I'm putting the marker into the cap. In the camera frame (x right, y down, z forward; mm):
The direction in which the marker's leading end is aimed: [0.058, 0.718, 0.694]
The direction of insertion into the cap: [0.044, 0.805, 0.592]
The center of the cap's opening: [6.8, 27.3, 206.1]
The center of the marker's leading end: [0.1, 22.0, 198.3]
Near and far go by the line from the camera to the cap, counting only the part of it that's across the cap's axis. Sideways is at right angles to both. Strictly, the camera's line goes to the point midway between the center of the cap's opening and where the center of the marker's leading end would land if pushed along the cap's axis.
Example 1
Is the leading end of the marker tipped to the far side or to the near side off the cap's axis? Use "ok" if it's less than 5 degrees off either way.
far side

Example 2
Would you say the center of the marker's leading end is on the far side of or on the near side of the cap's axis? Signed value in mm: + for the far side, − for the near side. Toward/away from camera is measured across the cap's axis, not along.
-3

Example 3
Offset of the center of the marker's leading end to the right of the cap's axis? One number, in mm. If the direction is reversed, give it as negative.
-6

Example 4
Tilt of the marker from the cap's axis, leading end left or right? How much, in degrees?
1 degree right
